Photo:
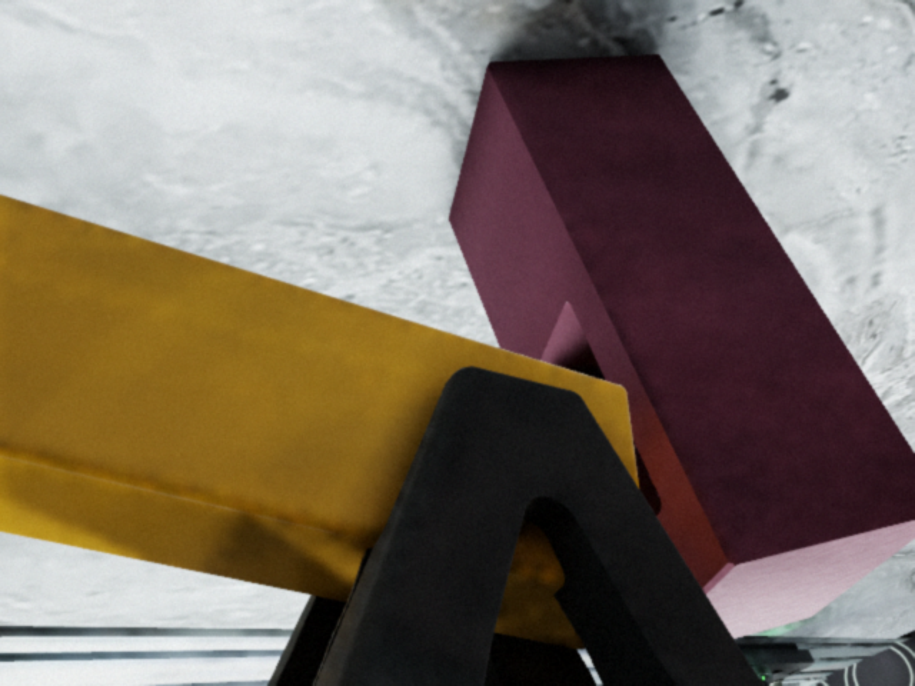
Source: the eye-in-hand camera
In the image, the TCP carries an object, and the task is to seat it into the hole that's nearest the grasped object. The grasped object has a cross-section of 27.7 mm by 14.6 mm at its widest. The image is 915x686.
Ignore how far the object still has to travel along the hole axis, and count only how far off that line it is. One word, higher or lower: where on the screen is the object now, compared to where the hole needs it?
lower
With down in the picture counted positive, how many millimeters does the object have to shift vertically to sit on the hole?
-10 mm
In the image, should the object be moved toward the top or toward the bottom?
Top
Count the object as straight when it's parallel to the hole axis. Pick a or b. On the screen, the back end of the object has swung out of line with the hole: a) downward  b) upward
b
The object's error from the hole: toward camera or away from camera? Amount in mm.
Toward camera, 18 mm.
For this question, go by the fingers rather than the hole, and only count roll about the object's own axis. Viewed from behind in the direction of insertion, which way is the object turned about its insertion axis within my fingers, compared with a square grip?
Anticlockwise
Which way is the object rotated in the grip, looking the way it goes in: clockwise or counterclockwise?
counterclockwise
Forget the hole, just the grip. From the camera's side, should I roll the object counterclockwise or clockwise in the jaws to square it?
clockwise
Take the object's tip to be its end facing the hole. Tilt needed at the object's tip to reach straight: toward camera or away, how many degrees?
Toward, 5.6°
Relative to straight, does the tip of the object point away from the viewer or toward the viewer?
away
